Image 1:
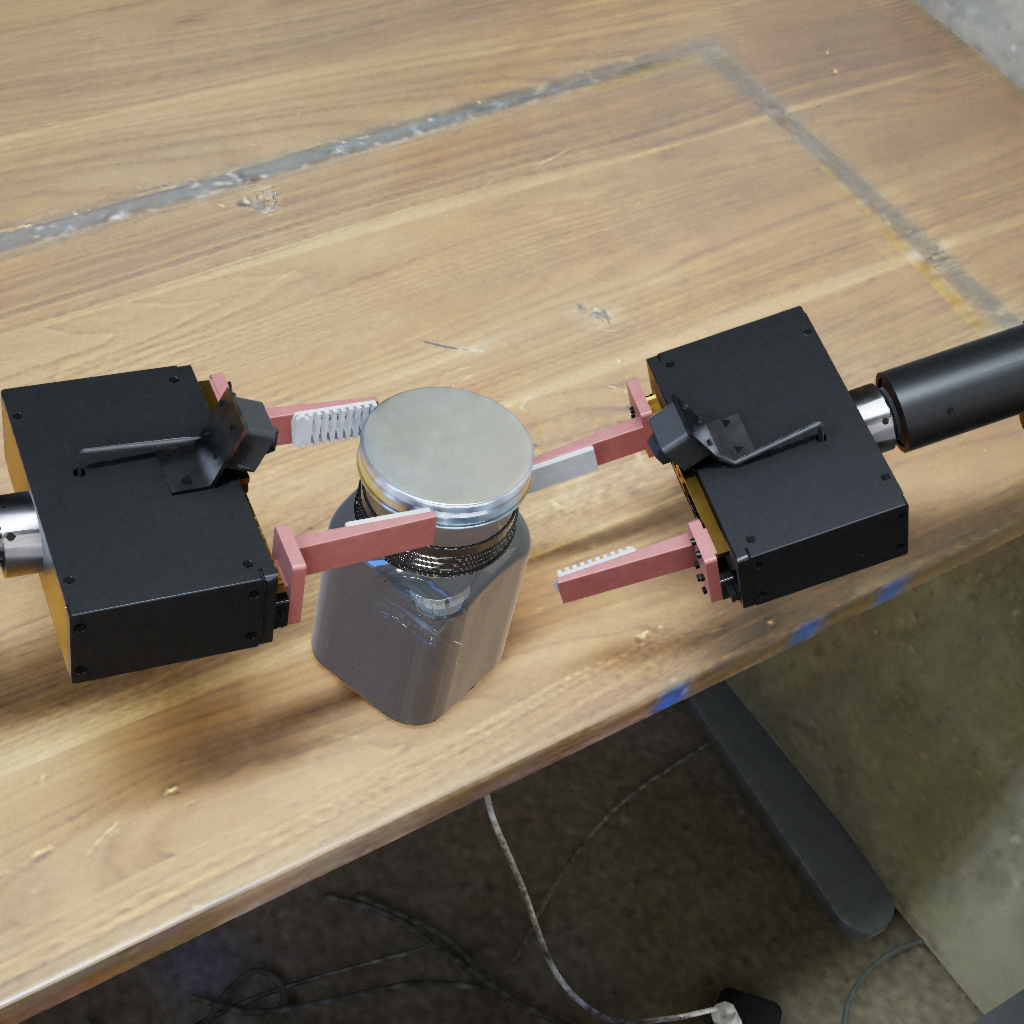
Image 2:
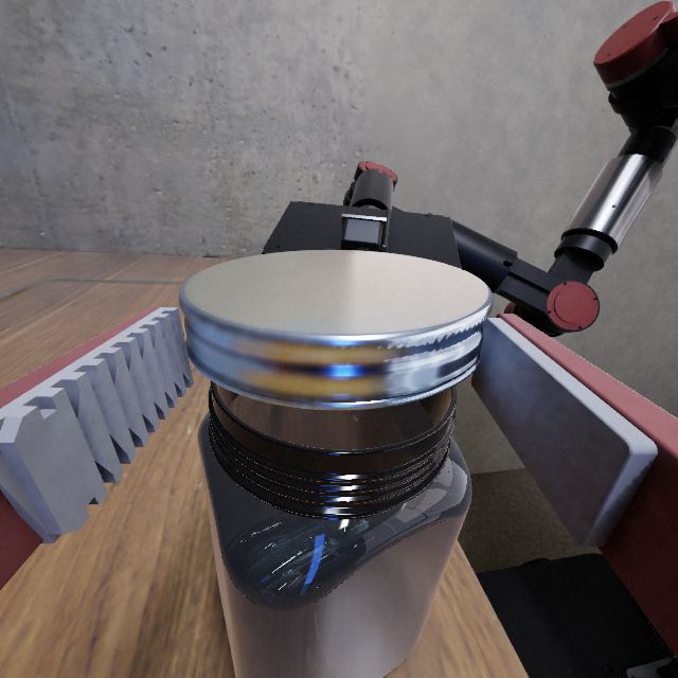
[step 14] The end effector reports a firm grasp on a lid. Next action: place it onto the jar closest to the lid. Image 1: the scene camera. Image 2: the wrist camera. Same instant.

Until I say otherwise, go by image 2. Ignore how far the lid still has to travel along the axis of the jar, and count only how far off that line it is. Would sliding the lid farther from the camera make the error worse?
No
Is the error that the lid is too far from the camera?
No
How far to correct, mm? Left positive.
-1 mm
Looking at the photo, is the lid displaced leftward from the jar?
Yes
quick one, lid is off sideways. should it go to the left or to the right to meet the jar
to the right
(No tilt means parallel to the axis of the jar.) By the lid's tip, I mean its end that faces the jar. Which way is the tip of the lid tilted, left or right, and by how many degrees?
Right, 4 degrees
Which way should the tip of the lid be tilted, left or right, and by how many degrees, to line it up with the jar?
Left, 4 degrees
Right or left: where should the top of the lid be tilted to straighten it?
right
